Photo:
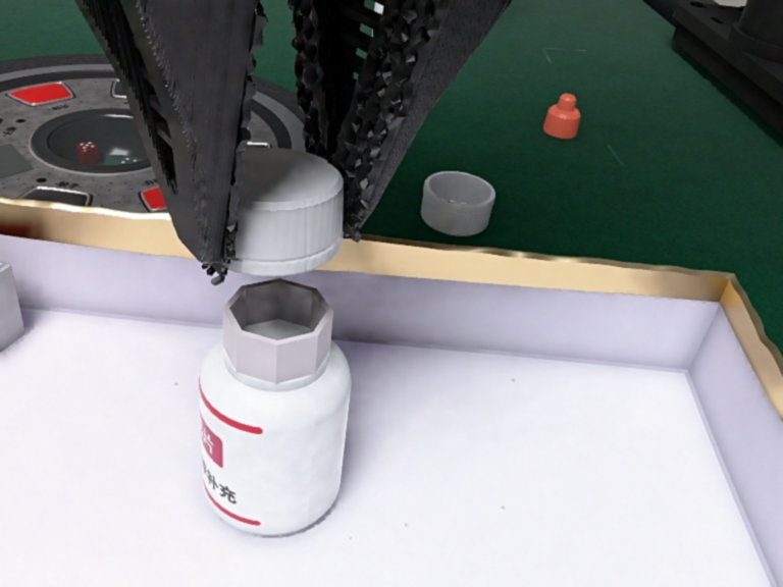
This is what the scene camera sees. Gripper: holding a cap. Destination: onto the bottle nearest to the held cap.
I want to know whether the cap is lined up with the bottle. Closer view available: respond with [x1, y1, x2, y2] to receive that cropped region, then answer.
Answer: [80, 120, 390, 430]
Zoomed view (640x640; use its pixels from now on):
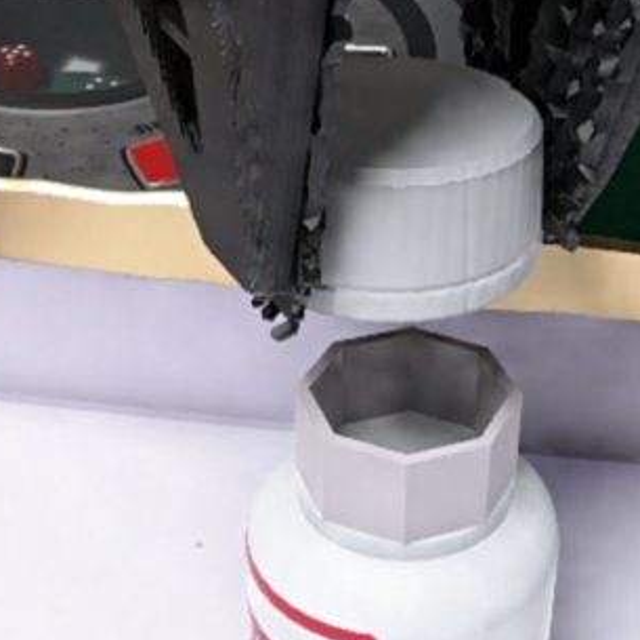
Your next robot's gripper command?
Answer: Swing the cap's rear end 4 degrees towards the camera, pivoting on its lower end. Shift the cap 2.1 mm right and 1.3 mm away from the camera. Then slide it straight on.
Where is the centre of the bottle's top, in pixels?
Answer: (409, 391)
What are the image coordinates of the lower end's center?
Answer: (393, 249)
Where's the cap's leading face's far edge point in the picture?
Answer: (396, 185)
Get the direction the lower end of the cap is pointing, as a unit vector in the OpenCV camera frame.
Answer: [-0.07, 0.85, 0.52]
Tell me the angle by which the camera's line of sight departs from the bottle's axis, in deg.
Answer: 53
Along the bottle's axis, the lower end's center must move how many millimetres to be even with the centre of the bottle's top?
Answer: 18.9 mm
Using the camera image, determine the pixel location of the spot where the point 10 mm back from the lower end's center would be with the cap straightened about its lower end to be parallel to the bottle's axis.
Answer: (395, 162)
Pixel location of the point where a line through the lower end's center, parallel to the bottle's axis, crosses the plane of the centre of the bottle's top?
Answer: (389, 398)
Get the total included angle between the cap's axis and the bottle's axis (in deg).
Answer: 5
